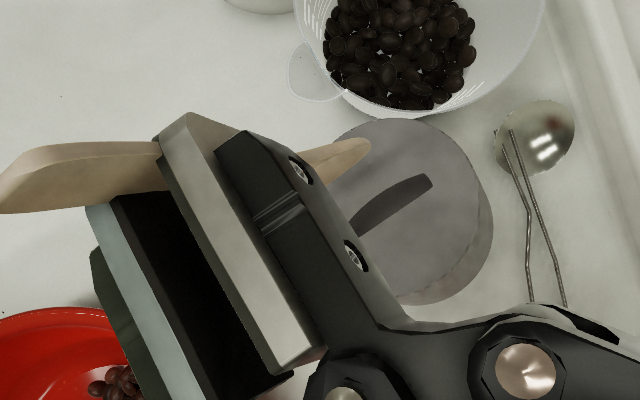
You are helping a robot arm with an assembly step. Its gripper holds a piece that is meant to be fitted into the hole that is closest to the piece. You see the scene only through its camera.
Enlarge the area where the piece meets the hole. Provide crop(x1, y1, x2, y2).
crop(250, 100, 450, 300)
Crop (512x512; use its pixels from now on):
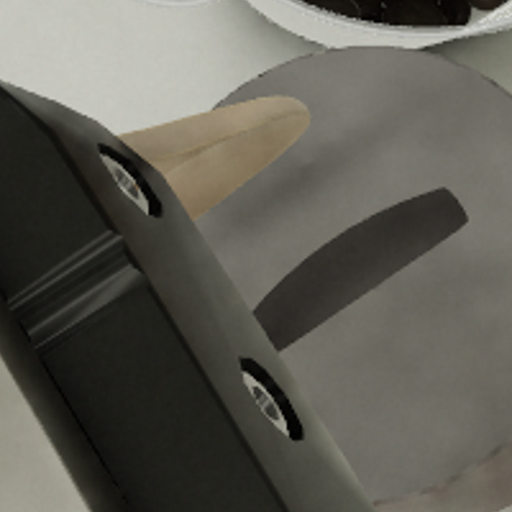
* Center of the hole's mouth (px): [345, 268]
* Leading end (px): [232, 180]
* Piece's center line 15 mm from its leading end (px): [197, 181]
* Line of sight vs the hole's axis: 20°
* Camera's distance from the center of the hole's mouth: 20.6 cm
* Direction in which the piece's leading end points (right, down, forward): [0.30, -0.05, 0.95]
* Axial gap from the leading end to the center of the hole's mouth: 28 mm
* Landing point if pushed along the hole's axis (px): [298, 233]
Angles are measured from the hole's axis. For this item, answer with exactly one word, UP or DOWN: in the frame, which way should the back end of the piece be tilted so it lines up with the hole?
UP
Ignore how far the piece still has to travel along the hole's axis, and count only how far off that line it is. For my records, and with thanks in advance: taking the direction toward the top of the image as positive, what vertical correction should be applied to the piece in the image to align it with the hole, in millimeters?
-5 mm
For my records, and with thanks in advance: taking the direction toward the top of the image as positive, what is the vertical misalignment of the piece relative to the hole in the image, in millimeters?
+5 mm
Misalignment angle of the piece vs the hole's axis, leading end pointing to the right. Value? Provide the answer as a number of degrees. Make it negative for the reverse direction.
-3
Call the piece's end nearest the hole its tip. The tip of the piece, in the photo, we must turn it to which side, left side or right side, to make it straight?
right
